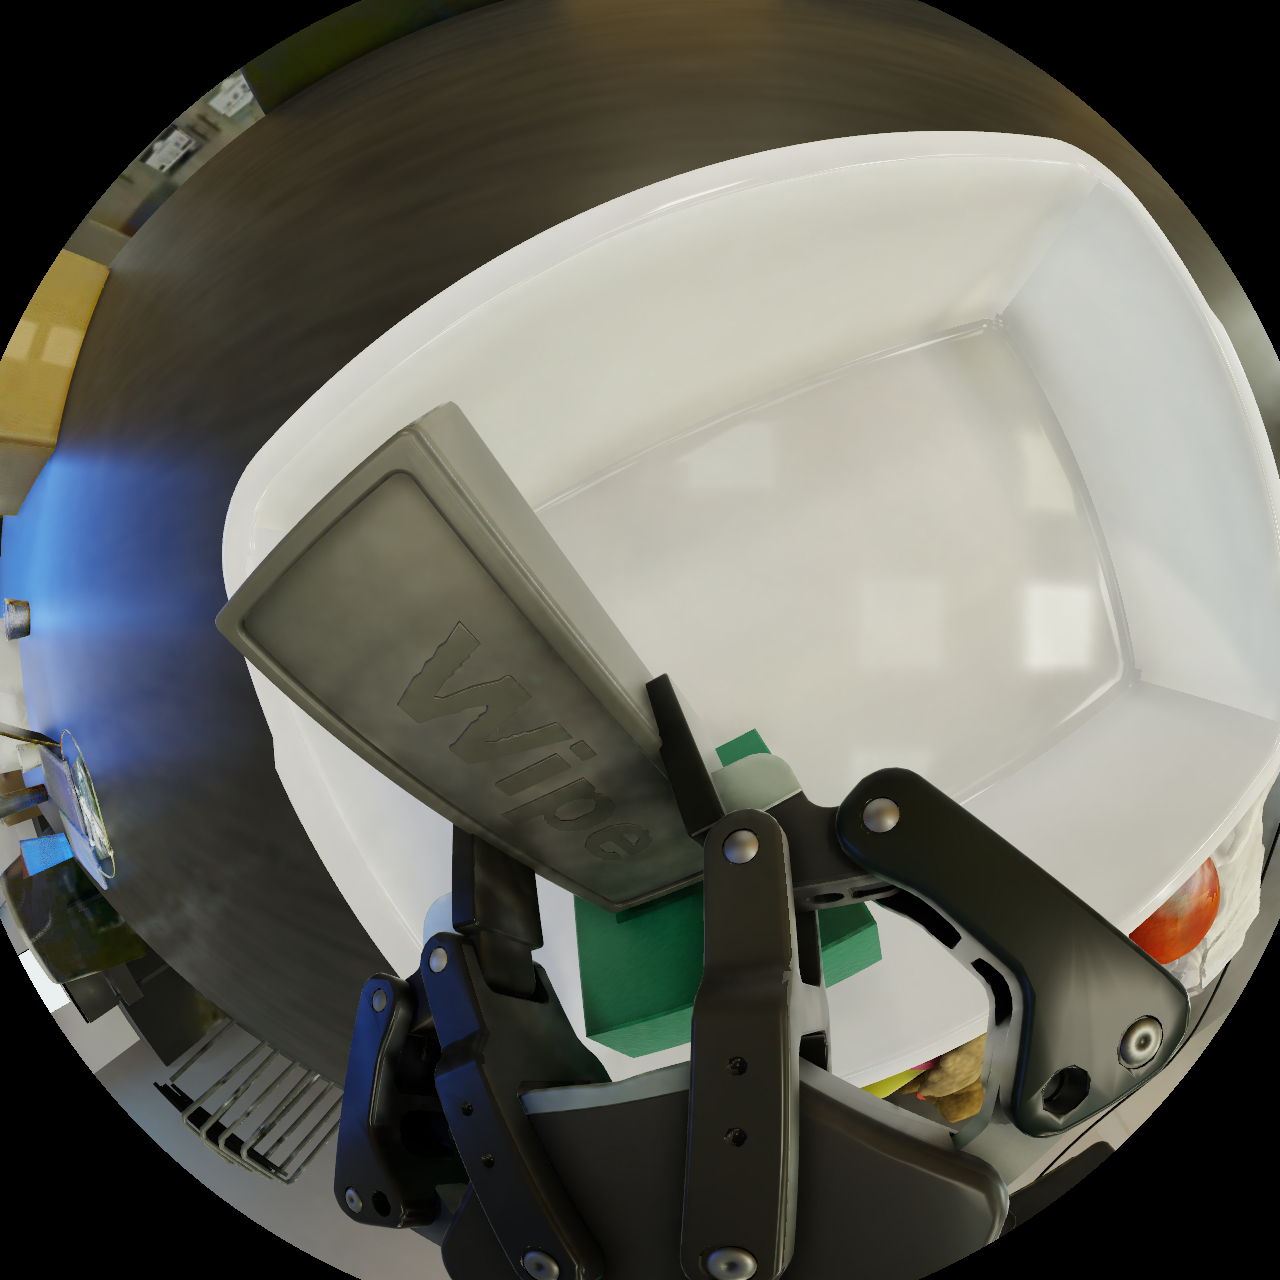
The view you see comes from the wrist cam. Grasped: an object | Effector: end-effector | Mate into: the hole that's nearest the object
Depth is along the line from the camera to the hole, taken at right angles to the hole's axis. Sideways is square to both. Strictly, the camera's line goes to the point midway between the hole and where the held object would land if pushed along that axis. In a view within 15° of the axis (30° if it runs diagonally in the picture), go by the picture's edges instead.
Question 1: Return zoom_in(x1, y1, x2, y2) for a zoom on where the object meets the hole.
zoom_in(290, 350, 980, 1040)
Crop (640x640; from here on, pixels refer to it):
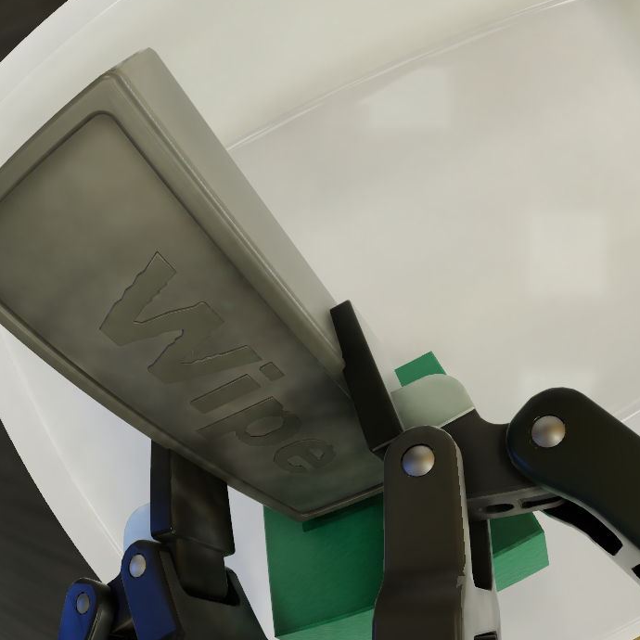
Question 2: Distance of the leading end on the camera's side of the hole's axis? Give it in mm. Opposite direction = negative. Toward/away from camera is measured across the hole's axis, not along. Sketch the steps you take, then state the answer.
Leading end at (353, 460), hole at (362, 469)
Gap along the axis ≈ 6.6 mm
Pushed straight in, it lands at (361, 470)
Its miss has a component of 0.8 px closer to the camera
Scale that way ≈ 2.22 px/mm
Offset = 0.8 / 2.22 = 0.4 mm
Answer: 0.4
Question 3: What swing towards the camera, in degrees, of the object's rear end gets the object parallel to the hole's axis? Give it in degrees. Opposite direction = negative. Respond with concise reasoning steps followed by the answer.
If it were straight, the object would be seen about 43° from end-on
It's seen about 34° from end-on
Its rear end leans 43 - 34 = 9° closer to the camera, so its leading end points farther from the camera
Answer: -9
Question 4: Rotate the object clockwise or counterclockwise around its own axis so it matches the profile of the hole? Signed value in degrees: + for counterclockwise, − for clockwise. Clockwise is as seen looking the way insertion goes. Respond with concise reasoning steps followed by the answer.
Across its leading end, its midline runs from (292, 484) to (419, 430)
Matched to the hole, that would run from (293, 489) to (417, 426)
So it's rolled about 4° clockwise
Answer: 4
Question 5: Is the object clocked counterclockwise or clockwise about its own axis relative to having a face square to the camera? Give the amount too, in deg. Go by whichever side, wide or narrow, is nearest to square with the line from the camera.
clockwise, 30 degrees
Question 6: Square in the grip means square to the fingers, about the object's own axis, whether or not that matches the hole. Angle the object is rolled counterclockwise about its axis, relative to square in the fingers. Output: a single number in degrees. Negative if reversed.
-2
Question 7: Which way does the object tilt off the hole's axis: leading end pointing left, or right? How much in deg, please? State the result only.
right, 8 degrees
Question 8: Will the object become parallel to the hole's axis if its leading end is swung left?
yes
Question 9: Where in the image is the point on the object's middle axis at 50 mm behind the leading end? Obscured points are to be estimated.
(266, 384)
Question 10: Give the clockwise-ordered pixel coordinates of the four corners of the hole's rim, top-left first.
(293, 462), (413, 408), (445, 472), (303, 533)
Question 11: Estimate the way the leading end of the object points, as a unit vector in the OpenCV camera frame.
[0.47, 0.67, 0.58]
